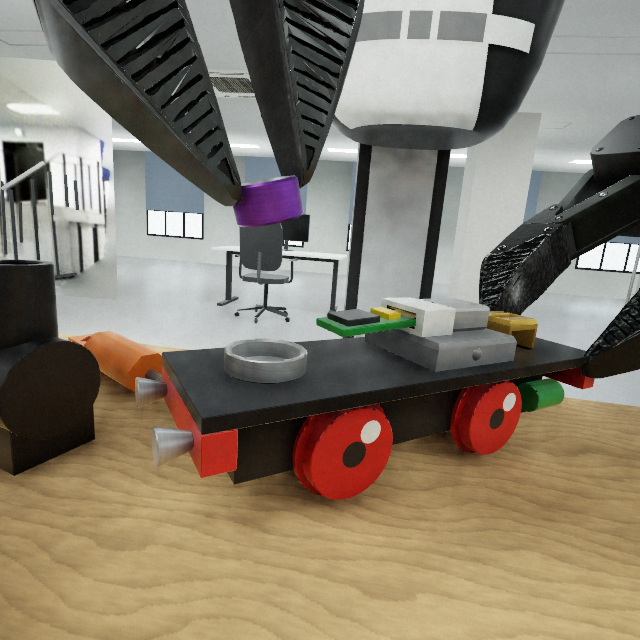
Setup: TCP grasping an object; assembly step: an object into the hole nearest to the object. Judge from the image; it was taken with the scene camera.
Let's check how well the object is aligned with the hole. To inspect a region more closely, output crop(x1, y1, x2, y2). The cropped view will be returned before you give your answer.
crop(140, 140, 400, 400)
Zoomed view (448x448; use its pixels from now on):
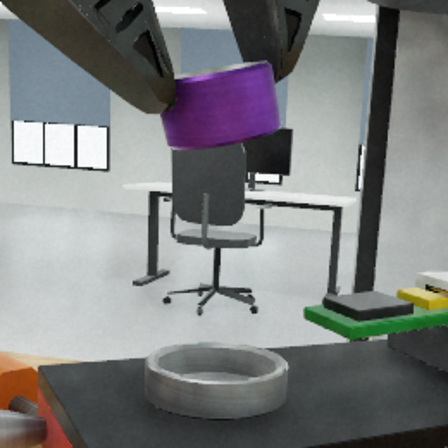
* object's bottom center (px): [225, 137]
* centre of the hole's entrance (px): [218, 360]
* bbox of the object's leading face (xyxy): [168, 125, 282, 151]
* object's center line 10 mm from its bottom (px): [211, 70]
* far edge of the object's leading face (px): [223, 130]
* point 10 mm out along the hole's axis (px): [220, 300]
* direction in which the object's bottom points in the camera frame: [0.16, 0.91, 0.38]
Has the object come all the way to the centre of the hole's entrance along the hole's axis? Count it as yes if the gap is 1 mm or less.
no
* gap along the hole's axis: 35.4 mm
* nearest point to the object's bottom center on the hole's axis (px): [228, 137]
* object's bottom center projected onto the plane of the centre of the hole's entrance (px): [215, 356]
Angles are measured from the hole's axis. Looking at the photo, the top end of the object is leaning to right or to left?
left
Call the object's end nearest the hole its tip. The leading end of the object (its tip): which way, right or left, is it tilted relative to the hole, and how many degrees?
Right, 14.1°
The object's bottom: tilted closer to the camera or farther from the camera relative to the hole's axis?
farther
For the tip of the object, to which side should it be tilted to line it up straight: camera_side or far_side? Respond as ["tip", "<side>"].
["tip", "camera_side"]
